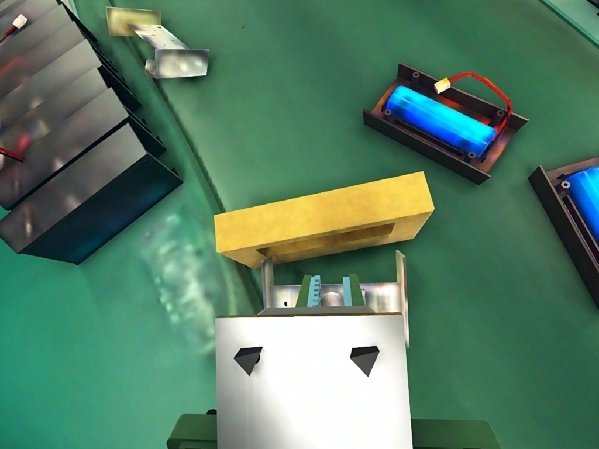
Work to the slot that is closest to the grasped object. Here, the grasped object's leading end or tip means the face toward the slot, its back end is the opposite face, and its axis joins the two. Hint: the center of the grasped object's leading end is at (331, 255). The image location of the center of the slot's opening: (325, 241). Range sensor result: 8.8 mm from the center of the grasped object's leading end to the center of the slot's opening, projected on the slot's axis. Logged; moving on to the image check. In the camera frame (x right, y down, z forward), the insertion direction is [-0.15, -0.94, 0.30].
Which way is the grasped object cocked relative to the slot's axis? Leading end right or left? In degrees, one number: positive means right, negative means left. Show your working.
Leading end at (331, 255)
20 mm back along its center line: (333, 294)
If it were straight, that would be at (338, 295)
The difference has a component of 5.0 px left
At about 1.99 px/mm, that's 5.0 / 1.99 = 2.5 mm
Its back end leans asin(2.5 / 20) = 7° that way, so its leading end points right
Answer: 7

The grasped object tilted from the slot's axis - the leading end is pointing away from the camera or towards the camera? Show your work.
If it were straight, the grasped object would be seen about 79° from end-on
It's seen about 100° from end-on
Its back end leans 100 - 79 = 21° away from the camera, so its leading end points towards the camera
Answer: Towards

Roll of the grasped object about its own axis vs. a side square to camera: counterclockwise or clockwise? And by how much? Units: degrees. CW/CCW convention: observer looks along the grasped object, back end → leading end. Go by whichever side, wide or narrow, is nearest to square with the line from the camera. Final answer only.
Counterclockwise, 3°

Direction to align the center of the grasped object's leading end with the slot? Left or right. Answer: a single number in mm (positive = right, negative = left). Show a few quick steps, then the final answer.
Leading end at (331, 255), slot at (325, 241)
Gap along the axis ≈ 8.8 mm
Pushed straight in, it lands at (328, 239)
Its miss has a component of 3.4 px right
Scale that way ≈ 1.91 px/mm
Offset = 3.4 / 1.91 = 1.8 mm
Answer: -1.8

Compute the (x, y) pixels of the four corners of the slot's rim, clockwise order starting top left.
(254, 249), (395, 222), (390, 233), (266, 257)

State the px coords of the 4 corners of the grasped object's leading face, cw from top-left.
(260, 262), (269, 255), (398, 250), (405, 256)

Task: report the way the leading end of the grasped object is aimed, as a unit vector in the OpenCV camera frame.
[-0.06, -1.00, -0.06]

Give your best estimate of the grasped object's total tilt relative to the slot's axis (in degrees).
22°
